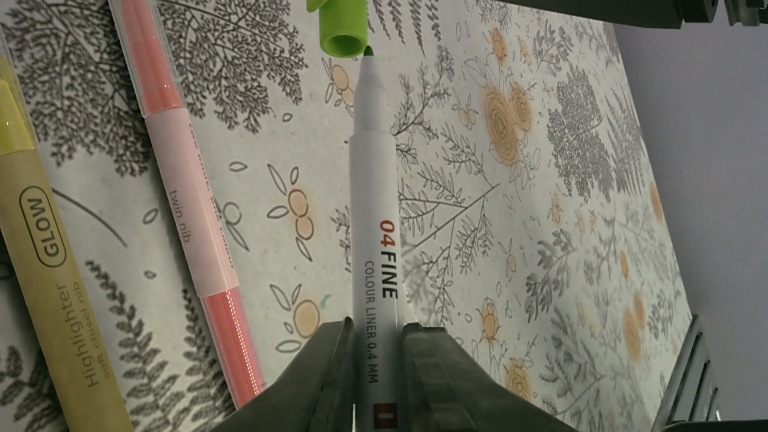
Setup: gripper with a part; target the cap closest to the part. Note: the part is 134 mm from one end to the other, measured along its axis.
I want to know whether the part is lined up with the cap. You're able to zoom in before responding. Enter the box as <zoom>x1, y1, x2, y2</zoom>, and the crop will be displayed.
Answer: <zoom>270, 0, 440, 170</zoom>
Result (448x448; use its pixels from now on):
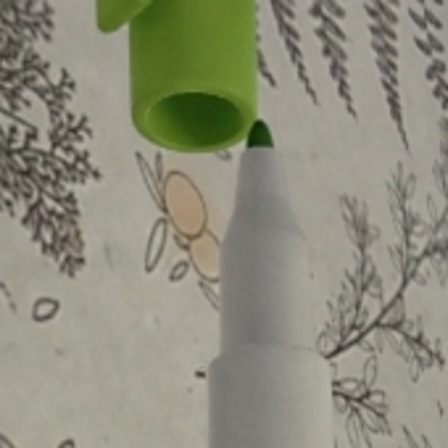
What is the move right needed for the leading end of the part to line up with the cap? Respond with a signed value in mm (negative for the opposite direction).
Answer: -6
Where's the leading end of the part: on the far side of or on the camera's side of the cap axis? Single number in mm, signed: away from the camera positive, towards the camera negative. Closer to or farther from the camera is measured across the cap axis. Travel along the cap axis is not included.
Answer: -3
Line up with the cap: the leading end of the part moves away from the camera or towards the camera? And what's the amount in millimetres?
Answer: 3 mm away
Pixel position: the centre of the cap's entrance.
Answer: [194, 119]
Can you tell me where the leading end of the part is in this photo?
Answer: [259, 119]
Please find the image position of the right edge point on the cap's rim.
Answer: [242, 118]
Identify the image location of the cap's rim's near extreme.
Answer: [193, 92]
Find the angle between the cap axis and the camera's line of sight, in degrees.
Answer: 58
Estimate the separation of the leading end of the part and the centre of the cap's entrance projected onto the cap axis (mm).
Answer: 2
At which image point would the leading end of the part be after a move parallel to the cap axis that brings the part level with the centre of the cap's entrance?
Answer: [258, 99]
